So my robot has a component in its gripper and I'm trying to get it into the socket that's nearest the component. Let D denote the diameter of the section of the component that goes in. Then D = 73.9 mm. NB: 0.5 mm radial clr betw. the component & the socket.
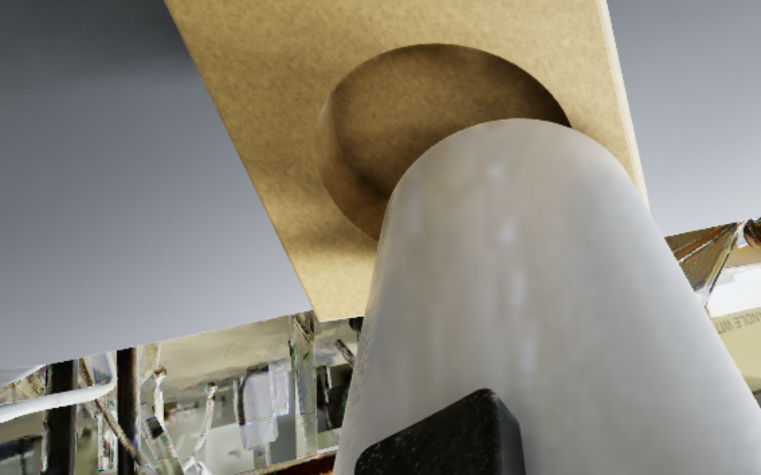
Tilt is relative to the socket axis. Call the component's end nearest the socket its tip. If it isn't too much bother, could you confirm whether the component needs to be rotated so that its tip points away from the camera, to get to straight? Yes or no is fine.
No
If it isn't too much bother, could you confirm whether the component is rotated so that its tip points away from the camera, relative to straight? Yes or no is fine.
Yes
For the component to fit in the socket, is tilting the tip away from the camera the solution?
No
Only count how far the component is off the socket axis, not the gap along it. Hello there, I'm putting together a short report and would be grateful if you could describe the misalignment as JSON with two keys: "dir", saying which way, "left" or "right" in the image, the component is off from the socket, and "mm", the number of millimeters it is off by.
{"dir": "right", "mm": 22}
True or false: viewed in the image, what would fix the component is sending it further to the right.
False
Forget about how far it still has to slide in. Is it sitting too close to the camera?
No
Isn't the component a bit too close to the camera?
No
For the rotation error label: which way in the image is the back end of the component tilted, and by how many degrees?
Right, 8°
